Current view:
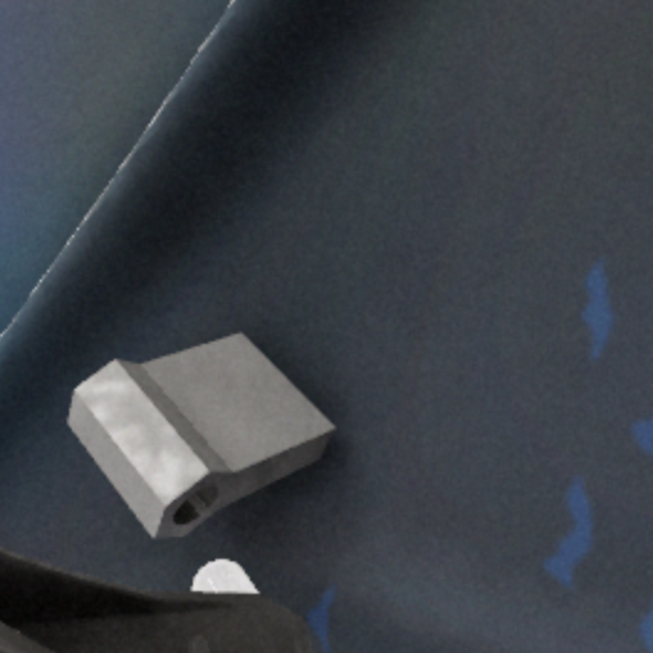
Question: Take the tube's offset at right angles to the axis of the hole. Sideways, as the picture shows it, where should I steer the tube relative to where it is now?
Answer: Further right
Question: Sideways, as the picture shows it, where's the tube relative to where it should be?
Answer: Too far left
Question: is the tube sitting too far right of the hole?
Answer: no
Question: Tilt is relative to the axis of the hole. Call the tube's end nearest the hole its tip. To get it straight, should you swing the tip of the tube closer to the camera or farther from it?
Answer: closer
